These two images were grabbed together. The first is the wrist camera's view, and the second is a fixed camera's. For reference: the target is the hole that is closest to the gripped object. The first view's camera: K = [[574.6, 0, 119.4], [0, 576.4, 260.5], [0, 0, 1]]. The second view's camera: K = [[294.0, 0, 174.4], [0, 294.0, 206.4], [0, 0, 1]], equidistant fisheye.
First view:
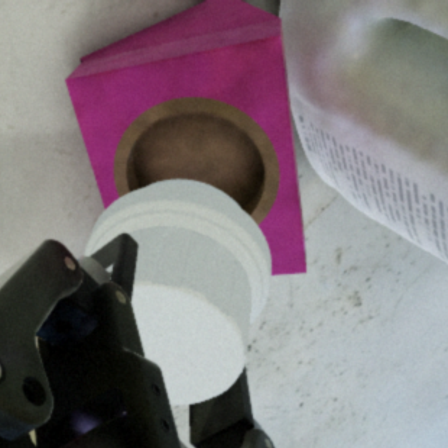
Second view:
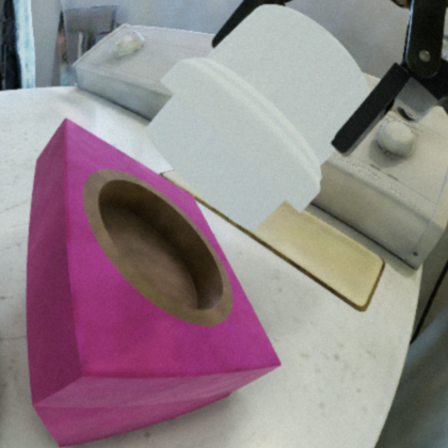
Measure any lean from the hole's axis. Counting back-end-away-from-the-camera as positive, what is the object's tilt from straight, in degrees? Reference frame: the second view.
1.7 degrees
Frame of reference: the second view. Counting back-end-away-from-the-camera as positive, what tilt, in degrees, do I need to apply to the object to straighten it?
-1.7 degrees
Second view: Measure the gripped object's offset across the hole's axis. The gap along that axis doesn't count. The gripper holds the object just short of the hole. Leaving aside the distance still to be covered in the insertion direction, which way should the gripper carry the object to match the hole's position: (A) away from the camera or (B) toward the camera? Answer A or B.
B
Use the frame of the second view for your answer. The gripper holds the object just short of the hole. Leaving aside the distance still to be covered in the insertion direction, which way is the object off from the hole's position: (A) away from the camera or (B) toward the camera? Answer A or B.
A
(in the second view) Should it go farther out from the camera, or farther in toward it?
Farther in toward the camera, 15 mm.
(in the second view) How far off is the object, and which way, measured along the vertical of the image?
8 mm toward the top
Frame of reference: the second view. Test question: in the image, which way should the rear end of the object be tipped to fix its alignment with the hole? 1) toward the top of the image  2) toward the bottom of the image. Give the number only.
2
